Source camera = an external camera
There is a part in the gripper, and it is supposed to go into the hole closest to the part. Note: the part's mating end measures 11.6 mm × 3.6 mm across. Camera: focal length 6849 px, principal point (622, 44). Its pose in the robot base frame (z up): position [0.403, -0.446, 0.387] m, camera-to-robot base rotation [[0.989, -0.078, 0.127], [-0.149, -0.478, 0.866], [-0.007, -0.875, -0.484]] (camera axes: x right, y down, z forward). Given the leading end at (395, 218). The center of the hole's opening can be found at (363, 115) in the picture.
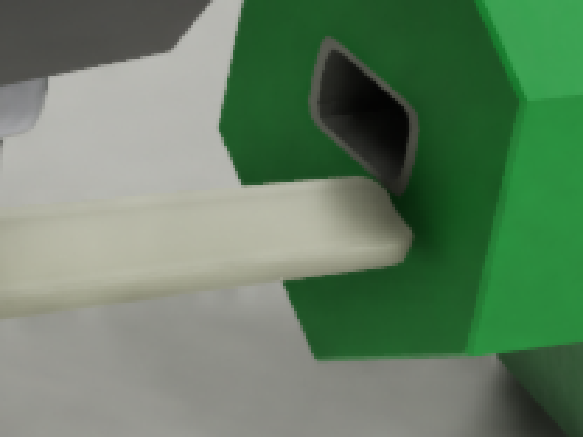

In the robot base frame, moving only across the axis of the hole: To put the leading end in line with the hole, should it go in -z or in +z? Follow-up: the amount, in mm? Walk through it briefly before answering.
Move down in the image ≈ -10.5 mm, along [0.04, -0.50, -0.86]
Move away from the camera ≈ 4.6 mm, along [-0.46, 0.76, -0.46]
z: -10.5 × -0.86 + 4.6 × -0.46 = 6.9 mm
Final answer: 6.9 mm +z
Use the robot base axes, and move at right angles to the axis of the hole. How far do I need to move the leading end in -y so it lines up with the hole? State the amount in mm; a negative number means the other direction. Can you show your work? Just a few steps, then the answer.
Move down in the image ≈ -10.5 mm, along [0.04, -0.50, -0.86]
Move away from the camera ≈ 4.6 mm, along [-0.46, 0.76, -0.46]
y: -10.5 × -0.5 + 4.6 × 0.76 = 8.7 mm
Final answer: -8.7
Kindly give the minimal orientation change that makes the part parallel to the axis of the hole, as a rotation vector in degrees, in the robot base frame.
[0, 0, 1]
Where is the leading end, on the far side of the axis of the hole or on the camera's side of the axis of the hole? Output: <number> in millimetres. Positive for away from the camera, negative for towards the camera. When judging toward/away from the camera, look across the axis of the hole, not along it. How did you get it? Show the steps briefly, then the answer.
Leading end at (395, 218), hole at (363, 115)
Gap along the axis ≈ 0.6 mm
Pushed straight in, it lands at (400, 218)
Its miss has a component of 25.1 px towards the camera
Scale that way ≈ 5.5 px/mm
Offset = 25.1 / 5.5 = 4.6 mm
Final answer: -4.6
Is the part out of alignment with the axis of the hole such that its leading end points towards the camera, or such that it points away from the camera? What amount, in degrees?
1° towards
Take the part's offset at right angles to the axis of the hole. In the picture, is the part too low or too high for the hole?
It's too low in the picture.
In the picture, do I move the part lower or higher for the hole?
Move it higher in the picture.
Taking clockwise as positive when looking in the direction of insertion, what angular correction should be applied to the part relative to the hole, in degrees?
-16°
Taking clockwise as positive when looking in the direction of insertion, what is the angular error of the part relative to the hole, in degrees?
16°
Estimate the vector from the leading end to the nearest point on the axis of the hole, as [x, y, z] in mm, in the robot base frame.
[-2.5, 8.8, 7.0]
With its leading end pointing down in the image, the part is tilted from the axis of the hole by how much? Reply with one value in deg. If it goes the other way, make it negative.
0
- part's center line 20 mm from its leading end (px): (220, 238)
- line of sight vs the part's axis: 58°
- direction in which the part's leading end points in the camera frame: [0.83, -0.08, 0.55]
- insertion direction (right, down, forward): [0.81, -0.09, 0.57]
